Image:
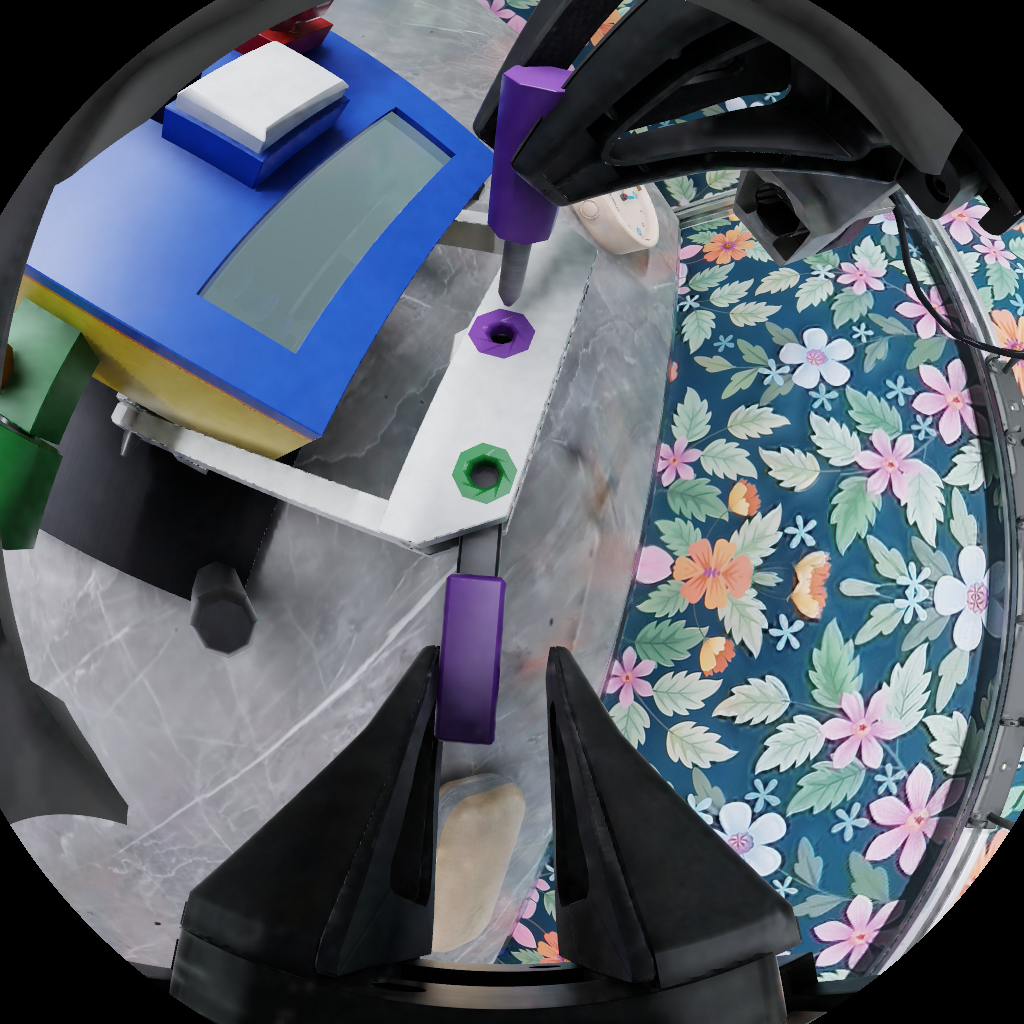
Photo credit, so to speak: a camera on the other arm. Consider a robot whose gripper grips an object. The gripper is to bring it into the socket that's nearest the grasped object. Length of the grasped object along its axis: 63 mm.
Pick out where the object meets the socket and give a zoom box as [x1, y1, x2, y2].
[390, 170, 580, 360]
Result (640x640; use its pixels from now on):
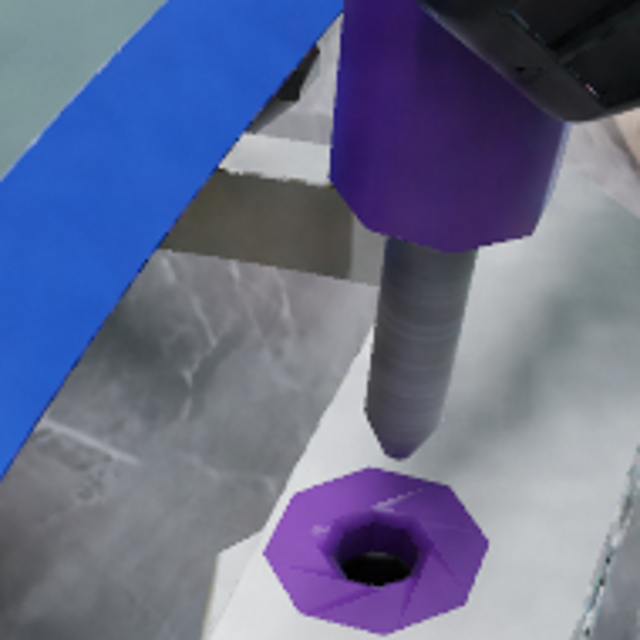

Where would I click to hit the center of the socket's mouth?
(376, 547)

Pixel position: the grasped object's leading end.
(397, 449)

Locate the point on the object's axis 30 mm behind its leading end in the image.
(446, 163)

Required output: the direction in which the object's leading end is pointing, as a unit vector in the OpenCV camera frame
[-0.10, 0.16, 0.98]

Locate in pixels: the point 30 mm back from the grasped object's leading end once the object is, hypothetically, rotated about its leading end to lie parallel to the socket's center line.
(406, 137)

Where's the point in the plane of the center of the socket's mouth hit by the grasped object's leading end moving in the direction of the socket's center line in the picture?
(396, 508)

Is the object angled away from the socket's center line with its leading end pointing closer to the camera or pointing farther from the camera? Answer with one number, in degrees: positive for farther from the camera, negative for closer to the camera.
5

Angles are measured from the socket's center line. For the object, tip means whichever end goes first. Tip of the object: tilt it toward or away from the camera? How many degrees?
Toward, 5°

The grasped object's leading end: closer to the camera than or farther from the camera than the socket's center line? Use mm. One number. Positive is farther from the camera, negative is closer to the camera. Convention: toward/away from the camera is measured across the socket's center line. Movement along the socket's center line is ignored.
4.3

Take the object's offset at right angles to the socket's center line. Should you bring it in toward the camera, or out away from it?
In toward the camera

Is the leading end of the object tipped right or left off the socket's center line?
left

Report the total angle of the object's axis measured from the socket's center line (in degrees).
7 deg
